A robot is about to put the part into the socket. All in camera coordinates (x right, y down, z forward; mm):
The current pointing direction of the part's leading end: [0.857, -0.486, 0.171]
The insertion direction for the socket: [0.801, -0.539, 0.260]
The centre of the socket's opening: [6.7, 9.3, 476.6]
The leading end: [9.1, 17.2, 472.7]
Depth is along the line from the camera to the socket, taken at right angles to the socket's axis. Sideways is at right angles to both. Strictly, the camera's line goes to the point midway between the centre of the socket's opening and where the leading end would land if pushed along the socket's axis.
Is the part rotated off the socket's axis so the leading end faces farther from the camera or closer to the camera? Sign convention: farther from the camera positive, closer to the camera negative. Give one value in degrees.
-5
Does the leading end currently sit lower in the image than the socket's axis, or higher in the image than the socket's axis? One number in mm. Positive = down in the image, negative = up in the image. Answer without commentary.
8
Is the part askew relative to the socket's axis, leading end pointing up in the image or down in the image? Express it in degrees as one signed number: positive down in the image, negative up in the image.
5
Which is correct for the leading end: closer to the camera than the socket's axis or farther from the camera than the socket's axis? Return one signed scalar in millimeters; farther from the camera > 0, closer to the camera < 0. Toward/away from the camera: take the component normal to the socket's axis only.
-3
